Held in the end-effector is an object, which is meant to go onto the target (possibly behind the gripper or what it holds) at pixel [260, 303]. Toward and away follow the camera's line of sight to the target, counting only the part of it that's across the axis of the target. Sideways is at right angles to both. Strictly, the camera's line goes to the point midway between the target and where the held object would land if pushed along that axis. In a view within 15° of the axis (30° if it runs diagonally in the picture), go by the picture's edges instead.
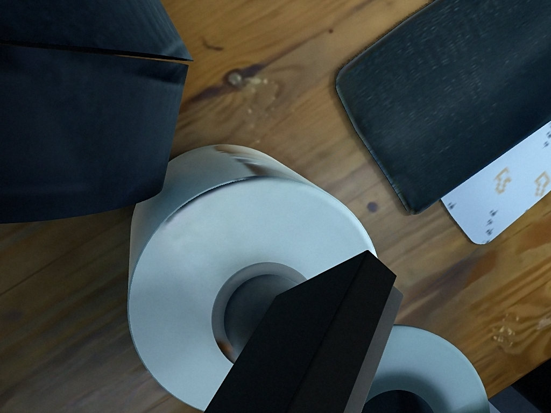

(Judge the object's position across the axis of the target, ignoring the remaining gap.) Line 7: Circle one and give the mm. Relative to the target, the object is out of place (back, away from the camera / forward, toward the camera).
Forward, toward the camera, 6 mm
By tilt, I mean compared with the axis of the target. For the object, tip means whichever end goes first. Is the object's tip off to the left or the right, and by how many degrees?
The left, 6°
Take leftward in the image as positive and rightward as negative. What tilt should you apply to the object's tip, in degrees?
-6°
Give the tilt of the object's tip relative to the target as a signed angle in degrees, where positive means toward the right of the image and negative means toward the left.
-6°
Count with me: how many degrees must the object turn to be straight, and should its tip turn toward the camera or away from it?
11 degrees, toward the camera.
